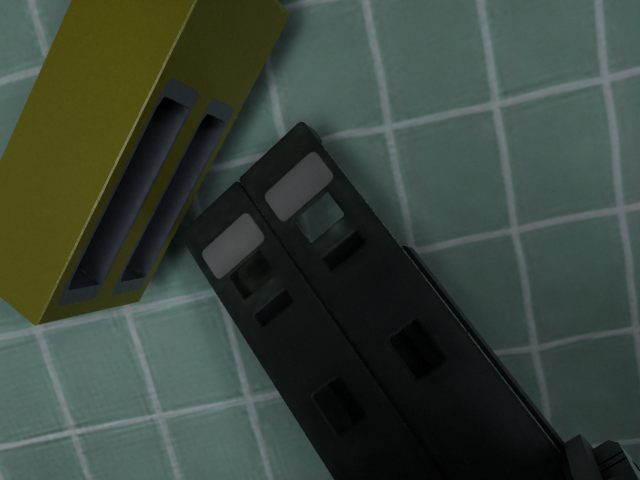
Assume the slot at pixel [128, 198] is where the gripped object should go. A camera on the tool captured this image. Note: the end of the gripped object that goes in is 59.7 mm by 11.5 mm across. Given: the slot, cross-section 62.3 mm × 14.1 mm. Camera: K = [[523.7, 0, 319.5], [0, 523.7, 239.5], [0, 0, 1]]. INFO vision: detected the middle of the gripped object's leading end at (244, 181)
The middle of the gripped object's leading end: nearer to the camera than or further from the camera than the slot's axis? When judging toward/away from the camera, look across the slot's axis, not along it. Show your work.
Leading end at (244, 181), slot at (128, 198)
Gap along the axis ≈ 12.4 mm
Pushed straight in, it lands at (216, 163)
Its miss has a component of 52.2 px further from the camera
Scale that way ≈ 1.62 px/mm
Offset = 52.2 / 1.62 = 32.2 mm
Answer: further
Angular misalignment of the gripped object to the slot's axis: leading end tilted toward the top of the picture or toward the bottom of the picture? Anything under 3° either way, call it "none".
up
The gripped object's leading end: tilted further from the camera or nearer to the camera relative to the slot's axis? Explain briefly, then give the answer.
If it were straight, the gripped object would be seen about 66° from end-on
It's seen about 65° from end-on
Its rear end leans 66 - 65 = 1° nearer to the camera, so its leading end points further from the camera
Answer: further
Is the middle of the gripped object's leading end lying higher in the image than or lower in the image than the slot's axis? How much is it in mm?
higher, 24.5 mm
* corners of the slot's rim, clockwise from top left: (162, 95), (190, 107), (100, 284), (66, 290)
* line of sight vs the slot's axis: 57°
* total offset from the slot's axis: 40.5 mm
